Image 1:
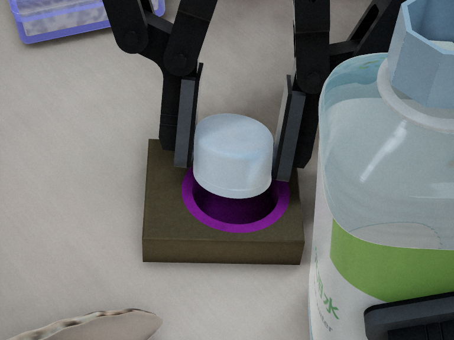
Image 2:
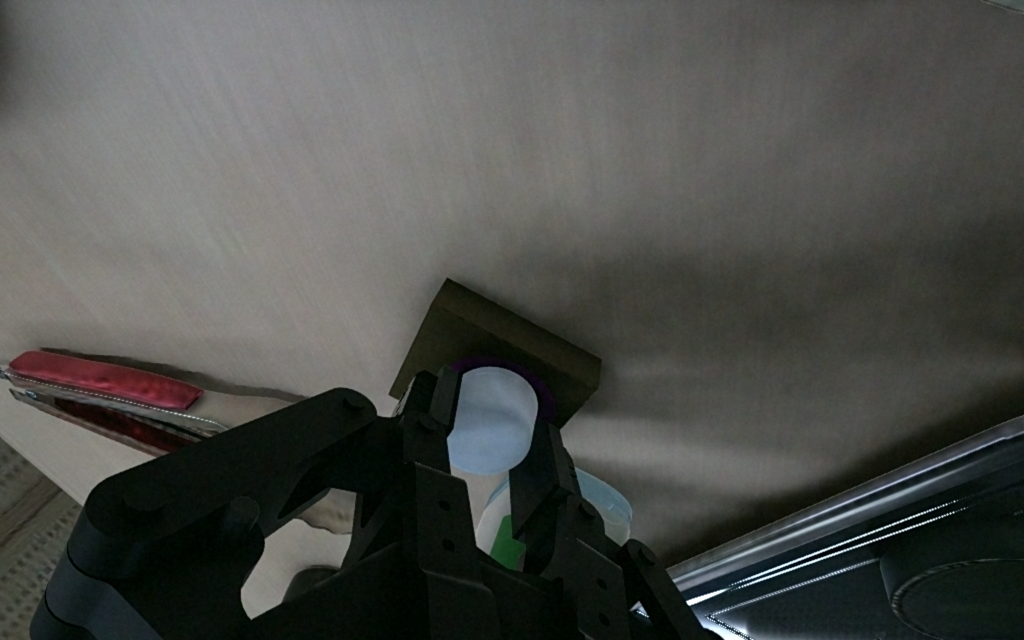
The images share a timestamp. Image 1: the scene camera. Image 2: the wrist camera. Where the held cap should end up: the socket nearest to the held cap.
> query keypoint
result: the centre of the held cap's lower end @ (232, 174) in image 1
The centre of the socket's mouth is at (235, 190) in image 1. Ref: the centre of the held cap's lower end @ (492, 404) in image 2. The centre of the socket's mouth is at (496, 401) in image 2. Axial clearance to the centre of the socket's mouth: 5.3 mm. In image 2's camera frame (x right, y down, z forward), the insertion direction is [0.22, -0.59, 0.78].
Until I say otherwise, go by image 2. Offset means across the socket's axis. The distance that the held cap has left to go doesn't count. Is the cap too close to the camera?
Yes.
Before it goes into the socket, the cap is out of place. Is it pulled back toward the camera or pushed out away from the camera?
Pulled back
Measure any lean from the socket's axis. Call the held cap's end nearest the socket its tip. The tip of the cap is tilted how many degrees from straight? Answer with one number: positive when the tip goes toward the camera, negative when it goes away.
-12°
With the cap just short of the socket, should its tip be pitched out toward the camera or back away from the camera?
Out toward the camera
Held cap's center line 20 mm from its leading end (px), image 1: (238, 133)
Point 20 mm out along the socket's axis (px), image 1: (239, 157)
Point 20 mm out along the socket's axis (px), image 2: (481, 444)
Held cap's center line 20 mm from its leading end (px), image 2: (486, 442)
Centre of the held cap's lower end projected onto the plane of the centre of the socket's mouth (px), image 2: (496, 393)
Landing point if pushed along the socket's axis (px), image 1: (231, 183)
